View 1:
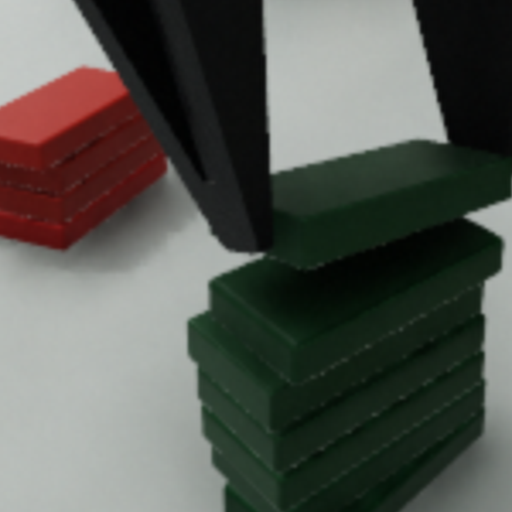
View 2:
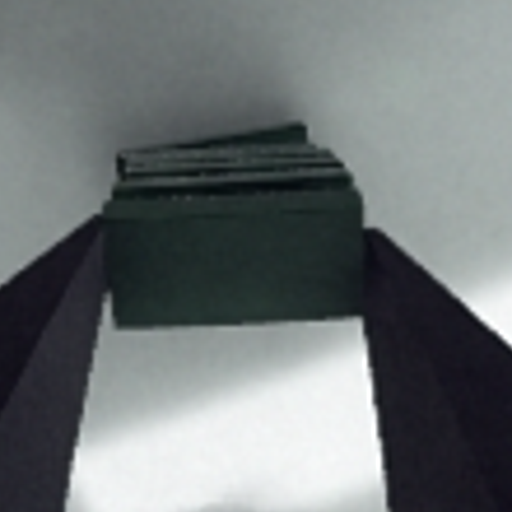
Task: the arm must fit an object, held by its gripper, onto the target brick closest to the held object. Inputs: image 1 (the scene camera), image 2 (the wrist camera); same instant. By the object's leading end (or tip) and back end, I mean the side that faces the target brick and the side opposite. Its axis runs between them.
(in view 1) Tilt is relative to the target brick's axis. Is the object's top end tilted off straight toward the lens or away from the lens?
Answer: Away from the lens, 13 degrees.
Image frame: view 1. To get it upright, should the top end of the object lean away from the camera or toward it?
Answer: toward
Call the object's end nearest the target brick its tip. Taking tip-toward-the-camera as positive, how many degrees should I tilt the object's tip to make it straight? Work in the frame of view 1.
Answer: -13 degrees
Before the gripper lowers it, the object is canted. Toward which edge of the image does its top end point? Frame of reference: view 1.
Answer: Left
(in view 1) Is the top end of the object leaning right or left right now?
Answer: Left
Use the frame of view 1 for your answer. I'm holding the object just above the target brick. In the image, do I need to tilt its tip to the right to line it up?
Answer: No
